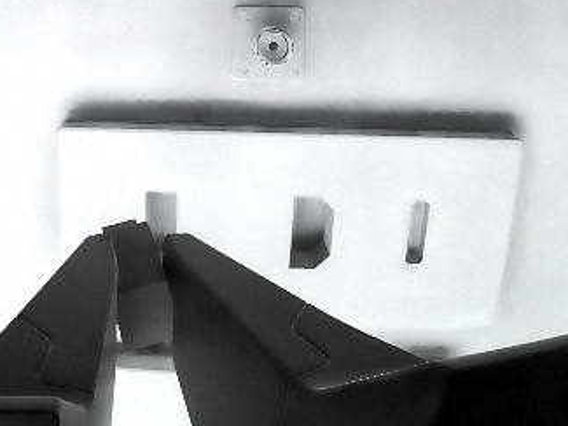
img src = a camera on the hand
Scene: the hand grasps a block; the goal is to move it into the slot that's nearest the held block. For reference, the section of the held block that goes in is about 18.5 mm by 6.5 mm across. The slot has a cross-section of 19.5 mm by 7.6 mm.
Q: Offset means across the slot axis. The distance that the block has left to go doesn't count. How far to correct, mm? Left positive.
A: -3.9 mm
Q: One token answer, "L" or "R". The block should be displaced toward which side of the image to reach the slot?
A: R
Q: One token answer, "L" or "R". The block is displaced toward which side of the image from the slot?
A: L
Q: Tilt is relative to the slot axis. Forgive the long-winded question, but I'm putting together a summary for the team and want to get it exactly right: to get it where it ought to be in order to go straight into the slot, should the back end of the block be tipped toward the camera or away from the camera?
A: Away
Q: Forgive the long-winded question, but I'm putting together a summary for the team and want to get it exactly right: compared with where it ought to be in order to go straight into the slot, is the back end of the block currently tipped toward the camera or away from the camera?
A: Toward
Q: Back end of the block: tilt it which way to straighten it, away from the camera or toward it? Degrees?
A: Away from the camera, 9.1°
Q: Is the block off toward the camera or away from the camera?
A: toward the camera
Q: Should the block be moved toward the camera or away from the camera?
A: away from the camera
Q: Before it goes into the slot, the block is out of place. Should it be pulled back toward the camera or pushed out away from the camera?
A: Pushed out
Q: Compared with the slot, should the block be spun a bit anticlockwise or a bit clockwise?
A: clockwise
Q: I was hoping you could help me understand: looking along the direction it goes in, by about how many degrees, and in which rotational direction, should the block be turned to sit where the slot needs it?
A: 14.5° clockwise
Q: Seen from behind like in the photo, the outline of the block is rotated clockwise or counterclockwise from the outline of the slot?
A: counterclockwise
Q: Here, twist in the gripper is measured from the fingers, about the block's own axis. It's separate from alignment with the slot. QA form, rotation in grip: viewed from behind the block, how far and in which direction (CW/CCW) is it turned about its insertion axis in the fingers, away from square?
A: 13.7° CCW
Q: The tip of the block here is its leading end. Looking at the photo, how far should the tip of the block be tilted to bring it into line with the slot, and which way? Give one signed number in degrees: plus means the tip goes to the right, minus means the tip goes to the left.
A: 11.1°
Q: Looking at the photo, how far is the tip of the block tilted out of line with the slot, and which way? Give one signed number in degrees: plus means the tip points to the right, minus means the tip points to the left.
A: -11.1°
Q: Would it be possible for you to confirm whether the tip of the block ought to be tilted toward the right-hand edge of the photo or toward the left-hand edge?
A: It ought to be tilted toward the right-hand edge.
